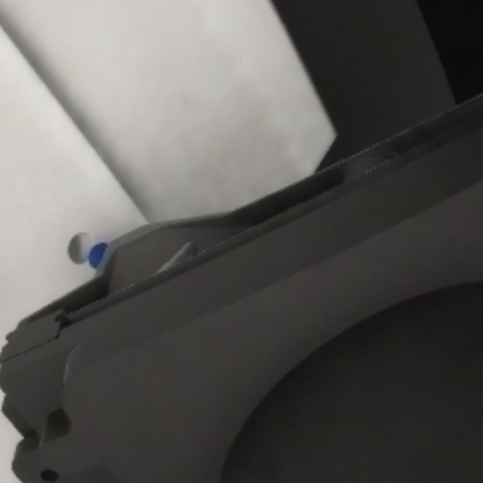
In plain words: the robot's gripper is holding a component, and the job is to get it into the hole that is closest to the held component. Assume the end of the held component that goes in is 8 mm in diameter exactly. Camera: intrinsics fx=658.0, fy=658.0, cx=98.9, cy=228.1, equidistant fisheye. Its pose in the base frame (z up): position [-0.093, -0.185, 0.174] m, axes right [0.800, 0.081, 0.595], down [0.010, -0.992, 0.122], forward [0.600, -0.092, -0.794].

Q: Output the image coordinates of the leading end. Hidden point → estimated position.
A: (100, 255)

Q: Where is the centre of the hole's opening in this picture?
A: (81, 248)

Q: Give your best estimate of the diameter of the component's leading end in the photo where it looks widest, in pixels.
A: 28

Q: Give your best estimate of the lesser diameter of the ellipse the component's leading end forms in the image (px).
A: 24

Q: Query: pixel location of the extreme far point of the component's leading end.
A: (112, 259)

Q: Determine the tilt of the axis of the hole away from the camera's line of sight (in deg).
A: 36

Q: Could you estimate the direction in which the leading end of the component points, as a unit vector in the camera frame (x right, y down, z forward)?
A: [-0.44, -0.16, 0.88]

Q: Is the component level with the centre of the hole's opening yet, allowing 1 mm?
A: no

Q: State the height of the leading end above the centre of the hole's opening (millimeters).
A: 4

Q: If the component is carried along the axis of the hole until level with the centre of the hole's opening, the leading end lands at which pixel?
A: (91, 253)

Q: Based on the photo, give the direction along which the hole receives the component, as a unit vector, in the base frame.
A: [0.00, 0.00, -1.00]

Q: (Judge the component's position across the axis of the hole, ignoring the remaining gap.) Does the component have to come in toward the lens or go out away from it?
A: in

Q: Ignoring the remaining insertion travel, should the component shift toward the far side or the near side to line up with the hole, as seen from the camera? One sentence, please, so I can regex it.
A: It should shift toward the near side.

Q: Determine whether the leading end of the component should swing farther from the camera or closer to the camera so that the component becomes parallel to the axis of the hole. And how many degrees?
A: Unclear from this view: somewhere between 27° closer and 2° farther. I'd look again from closer, or from another side.

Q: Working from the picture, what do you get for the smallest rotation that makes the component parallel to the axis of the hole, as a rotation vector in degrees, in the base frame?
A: [-3, 10, 0]

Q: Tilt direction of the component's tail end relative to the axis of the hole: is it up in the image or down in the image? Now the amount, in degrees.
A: Unclear from this view: somewhere between 3° up and 26° down. A closer look or another angle would help.

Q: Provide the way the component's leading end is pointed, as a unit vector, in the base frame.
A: [0.18, 0.04, -0.98]

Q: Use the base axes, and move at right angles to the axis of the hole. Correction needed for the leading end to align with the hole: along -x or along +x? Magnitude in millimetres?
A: 4 mm -x
